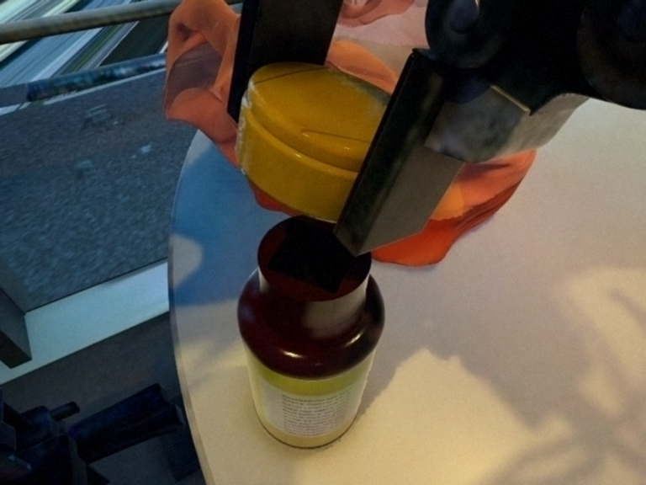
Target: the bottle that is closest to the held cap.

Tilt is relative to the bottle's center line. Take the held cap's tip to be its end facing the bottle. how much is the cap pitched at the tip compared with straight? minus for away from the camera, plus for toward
+7°

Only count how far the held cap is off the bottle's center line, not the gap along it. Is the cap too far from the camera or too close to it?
Too far from the camera, by 1 mm.

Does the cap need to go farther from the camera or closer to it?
Closer to the camera, by 1 mm.
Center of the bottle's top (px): (315, 253)
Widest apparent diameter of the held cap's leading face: 174 px
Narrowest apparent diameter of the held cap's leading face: 88 px
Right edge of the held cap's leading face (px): (399, 189)
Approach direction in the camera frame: [-0.05, 0.67, 0.74]
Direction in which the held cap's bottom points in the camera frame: [-0.30, 0.71, 0.63]

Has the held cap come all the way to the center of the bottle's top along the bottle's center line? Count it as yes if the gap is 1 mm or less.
No
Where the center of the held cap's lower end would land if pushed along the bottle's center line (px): (316, 252)
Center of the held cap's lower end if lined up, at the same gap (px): (319, 168)
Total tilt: 16°
